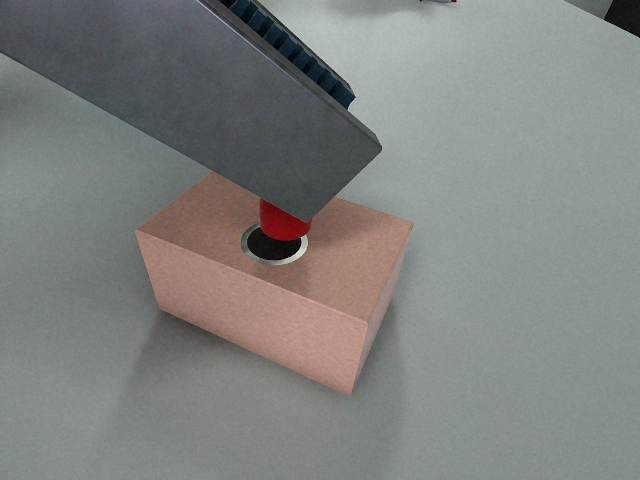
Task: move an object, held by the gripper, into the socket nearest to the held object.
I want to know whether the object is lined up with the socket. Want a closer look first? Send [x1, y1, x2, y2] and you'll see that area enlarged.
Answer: [200, 160, 330, 290]
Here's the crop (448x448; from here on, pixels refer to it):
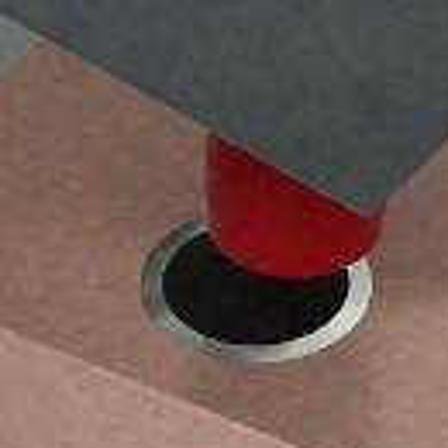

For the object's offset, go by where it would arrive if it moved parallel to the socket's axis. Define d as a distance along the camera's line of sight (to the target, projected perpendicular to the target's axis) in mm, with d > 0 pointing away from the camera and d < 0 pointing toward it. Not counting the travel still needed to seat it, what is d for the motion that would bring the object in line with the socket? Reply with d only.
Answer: 2
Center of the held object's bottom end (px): (296, 218)
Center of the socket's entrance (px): (256, 280)
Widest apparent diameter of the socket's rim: 188 px
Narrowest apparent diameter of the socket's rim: 125 px
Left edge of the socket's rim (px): (162, 280)
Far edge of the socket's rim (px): (257, 220)
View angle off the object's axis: 49.4°
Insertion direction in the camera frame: [-0.07, 0.74, 0.66]
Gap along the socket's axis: 8 mm
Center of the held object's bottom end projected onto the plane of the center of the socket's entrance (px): (295, 292)
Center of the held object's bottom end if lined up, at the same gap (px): (256, 205)
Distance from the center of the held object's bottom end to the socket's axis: 4 mm
